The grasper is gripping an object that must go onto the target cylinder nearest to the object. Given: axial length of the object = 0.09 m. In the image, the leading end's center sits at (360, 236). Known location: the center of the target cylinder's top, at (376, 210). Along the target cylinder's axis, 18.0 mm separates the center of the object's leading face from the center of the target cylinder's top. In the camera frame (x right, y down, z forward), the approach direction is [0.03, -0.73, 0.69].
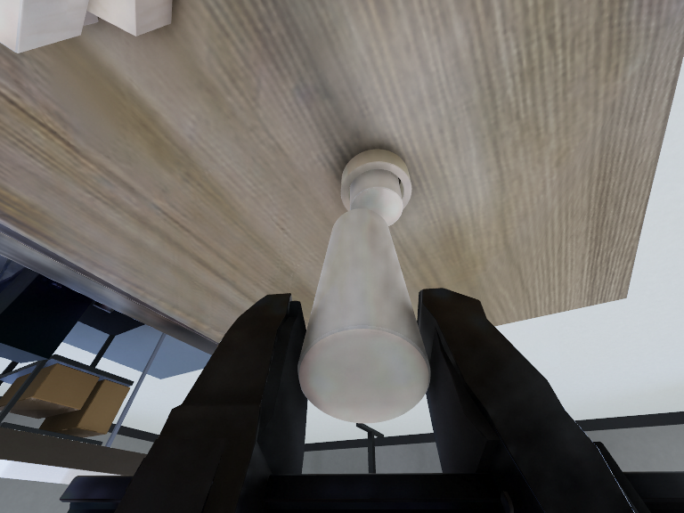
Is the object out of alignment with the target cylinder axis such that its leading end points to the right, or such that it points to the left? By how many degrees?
left, 1°

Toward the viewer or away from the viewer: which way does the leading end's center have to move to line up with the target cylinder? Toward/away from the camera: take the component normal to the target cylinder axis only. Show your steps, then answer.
Leading end at (360, 236), target cylinder at (376, 210)
Gap along the axis ≈ 18.0 mm
Pushed straight on, it lands at (360, 214)
Its miss has a component of 3.5 px away from the viewer
Scale that way ≈ 1.46 px/mm
Offset = 3.5 / 1.46 = 2.4 mm
Answer: toward

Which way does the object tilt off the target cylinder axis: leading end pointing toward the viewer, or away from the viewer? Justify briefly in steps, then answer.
If it were straight, the object would be seen about 43° from end-on
It's seen about 21° from end-on
Its tail end leans 43 - 21 = 22° toward the viewer, so its leading end points away from the viewer
Answer: away
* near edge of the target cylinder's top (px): (375, 187)
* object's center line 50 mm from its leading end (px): (361, 287)
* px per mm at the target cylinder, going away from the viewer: 1.5
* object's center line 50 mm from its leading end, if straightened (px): (361, 324)
